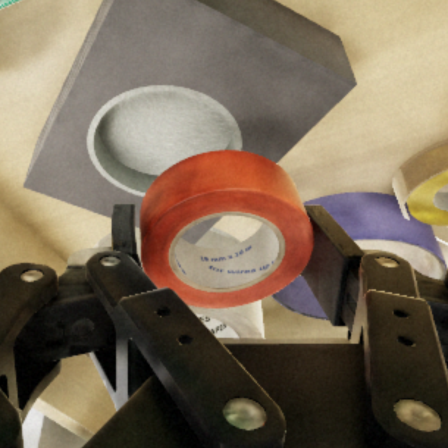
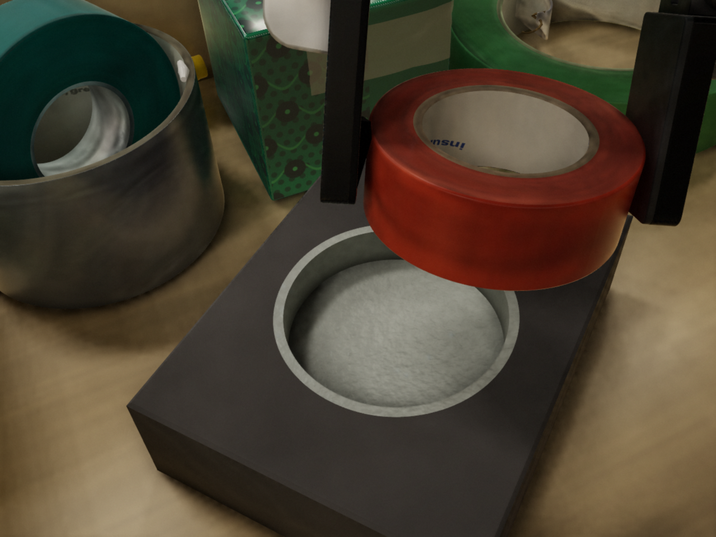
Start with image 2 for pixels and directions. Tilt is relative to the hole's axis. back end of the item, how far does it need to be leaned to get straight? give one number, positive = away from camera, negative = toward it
-9.0°
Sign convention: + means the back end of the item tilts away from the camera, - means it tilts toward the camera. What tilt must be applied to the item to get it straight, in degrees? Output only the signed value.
-9.0
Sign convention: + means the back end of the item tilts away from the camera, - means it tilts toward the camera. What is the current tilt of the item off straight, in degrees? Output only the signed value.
+9.0
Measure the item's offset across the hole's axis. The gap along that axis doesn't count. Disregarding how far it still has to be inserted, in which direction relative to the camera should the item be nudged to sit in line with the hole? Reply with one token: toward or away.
toward
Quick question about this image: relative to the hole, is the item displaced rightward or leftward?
It's displaced rightward.
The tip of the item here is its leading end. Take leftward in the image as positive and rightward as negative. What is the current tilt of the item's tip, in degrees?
3.6°
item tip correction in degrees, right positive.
3.6
